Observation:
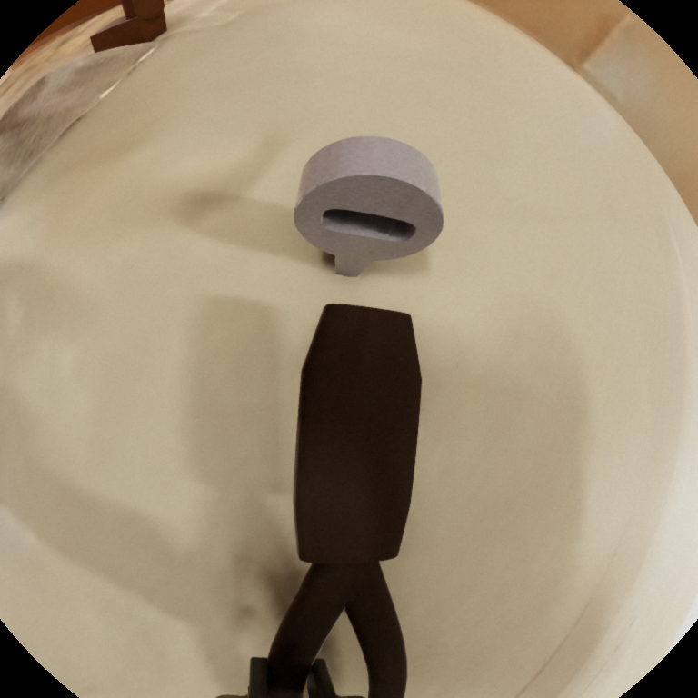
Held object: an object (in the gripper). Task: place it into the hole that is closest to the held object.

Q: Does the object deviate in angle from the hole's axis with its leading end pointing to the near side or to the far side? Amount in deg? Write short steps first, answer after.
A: Leading end at (366, 311)
50 mm back along its center line: (359, 468)
If it were straight, that would be at (359, 471)
The difference has a component of 2.5 px to the far side
At about 0.58 px/mm, that's 2.5 / 0.58 = 4.3 mm
Its tail end leans asin(4.3 / 50) = 5° that way, so its leading end points to the near side
Final answer: near side, 5°
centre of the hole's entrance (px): (369, 226)
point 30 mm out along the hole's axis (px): (366, 302)
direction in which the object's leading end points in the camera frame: [0.05, -0.99, 0.13]
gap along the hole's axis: 32.9 mm
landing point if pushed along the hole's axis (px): (369, 226)
